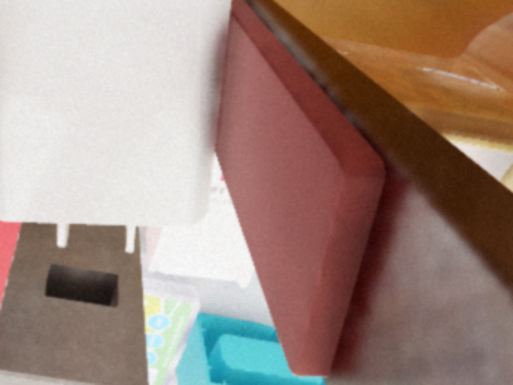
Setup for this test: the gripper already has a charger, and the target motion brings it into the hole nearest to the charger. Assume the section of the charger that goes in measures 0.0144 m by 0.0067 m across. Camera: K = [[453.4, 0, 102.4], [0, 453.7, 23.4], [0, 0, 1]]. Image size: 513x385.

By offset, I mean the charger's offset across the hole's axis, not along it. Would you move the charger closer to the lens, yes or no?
No
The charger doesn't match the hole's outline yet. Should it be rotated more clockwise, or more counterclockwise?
It should be rotated more counterclockwise.
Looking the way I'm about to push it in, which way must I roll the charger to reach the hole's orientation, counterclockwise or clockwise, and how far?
Counterclockwise, 3°.
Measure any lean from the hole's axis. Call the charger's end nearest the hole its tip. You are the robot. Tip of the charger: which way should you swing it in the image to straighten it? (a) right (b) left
b
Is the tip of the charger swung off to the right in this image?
Yes.
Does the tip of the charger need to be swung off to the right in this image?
No.
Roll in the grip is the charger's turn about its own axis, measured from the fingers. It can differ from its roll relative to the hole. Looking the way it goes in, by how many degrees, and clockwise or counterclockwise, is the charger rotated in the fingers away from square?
It's rotated 3° clockwise away from square.
